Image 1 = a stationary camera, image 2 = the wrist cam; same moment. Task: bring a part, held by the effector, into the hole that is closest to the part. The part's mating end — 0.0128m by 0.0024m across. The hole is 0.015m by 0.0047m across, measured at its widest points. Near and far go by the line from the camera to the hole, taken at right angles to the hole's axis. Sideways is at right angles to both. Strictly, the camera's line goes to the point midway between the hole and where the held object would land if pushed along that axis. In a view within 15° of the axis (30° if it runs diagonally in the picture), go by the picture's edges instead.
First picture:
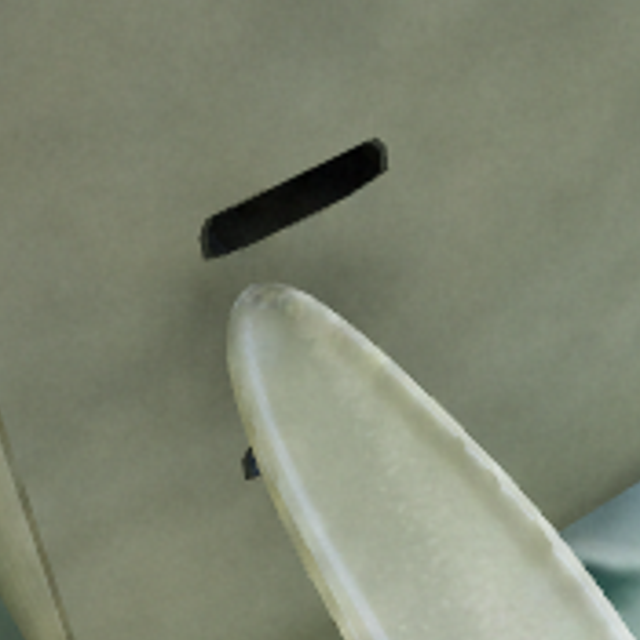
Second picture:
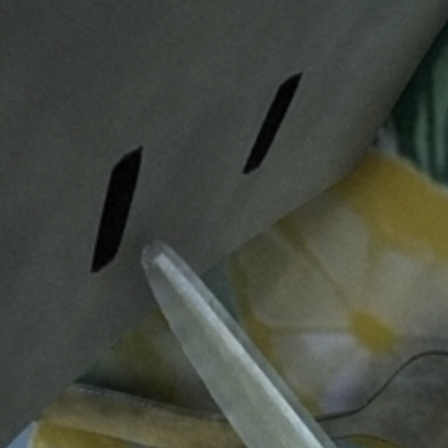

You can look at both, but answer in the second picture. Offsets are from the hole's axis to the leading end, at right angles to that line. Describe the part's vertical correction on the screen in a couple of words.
Move it up
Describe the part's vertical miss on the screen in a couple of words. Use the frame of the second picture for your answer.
Too far down
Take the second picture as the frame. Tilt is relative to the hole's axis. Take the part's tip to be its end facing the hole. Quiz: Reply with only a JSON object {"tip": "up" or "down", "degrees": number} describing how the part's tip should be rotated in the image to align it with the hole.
{"tip": "down", "degrees": 14}
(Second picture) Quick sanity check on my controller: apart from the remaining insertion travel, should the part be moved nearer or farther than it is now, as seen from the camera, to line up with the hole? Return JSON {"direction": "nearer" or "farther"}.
{"direction": "nearer"}
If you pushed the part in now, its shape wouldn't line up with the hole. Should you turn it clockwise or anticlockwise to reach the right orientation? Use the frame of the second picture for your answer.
Turn it clockwise.
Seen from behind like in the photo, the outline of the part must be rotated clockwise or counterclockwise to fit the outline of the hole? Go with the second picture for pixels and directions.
clockwise
